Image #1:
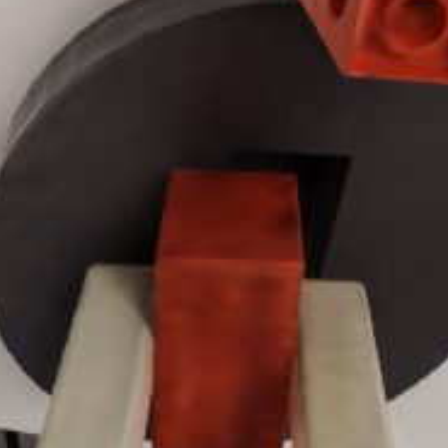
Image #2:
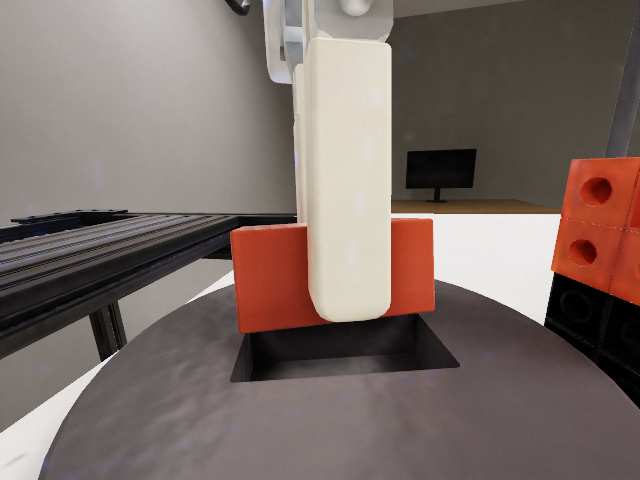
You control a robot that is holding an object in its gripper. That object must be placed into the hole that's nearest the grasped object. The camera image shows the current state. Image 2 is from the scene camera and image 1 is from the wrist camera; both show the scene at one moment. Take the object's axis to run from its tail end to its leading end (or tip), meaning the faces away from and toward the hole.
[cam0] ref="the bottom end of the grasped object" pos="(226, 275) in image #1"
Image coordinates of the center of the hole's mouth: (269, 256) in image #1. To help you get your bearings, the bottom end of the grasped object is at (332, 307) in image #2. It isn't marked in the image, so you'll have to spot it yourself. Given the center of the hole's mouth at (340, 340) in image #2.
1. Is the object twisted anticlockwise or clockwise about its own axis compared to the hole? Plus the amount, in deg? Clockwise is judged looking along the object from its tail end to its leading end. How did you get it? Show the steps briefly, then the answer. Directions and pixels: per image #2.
Across its leading end, its midline runs from (243, 316) to (413, 298)
Matched to the hole, that would run from (244, 313) to (417, 301)
So it's rolled about 6° anticlockwise
Final answer: Anticlockwise, 6°

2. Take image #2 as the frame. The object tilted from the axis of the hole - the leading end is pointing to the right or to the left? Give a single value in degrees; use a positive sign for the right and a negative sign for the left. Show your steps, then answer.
Leading end at (332, 307)
10 mm back along its center line: (331, 278)
If it were straight, that would be at (332, 280)
The difference has a component of 1.0 px to the left
At about 2.95 px/mm, that's 1.0 / 2.95 = 0.3 mm
Its tail end leans asin(0.3 / 10) = 2° that way, so its leading end points to the right
Final answer: +2

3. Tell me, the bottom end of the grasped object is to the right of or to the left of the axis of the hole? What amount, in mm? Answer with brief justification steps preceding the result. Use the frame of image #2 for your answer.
Leading end at (332, 307), hole at (340, 340)
Gap along the axis ≈ 5.6 mm
Pushed straight in, it lands at (332, 321)
Its miss has a component of 6.9 px to the left
Scale that way ≈ 3.03 px/mm
Offset = 6.9 / 3.03 = 2.3 mm
Final answer: Left, 2.3 mm

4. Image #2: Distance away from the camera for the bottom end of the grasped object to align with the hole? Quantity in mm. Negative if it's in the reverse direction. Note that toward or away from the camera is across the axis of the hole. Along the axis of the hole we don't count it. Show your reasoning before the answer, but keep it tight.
Image #2: leading end at (332, 307), hole at (340, 340)
Image #1: leading end at (226, 275), hole at (269, 256)
Let g be the gap along the axis, d the offset away from image #2's camera, and s the offset to the right in image #2
s ≈ -2.3 mm
In image #2 it looks 11.0 mm out along the axis: 0.82 g + 0.57 d + 0.01 s = 11.0
In image #1 it looks -10.9 mm across the axis (right is positive): -0.88 d + 0.47 s = -10.9
Solving: g = 5.7 mm, d = 11.2 mm
Final answer: -11.2

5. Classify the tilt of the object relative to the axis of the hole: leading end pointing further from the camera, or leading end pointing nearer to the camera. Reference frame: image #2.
Nearer

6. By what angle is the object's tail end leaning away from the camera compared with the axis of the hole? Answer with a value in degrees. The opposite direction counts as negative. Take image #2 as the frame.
+9
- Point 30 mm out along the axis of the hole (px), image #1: (294, 354)
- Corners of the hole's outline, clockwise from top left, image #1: (231, 148), (352, 156), (301, 349), (193, 349)
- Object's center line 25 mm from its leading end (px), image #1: (222, 361)
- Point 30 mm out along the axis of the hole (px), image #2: (339, 248)
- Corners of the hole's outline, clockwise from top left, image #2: (249, 321), (417, 311), (462, 367), (227, 383)
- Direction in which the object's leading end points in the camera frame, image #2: [0.05, 0.99, 0.10]
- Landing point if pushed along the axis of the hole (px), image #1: (223, 258)

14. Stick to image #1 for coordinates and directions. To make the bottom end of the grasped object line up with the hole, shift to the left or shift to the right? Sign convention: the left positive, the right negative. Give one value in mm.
-11.1
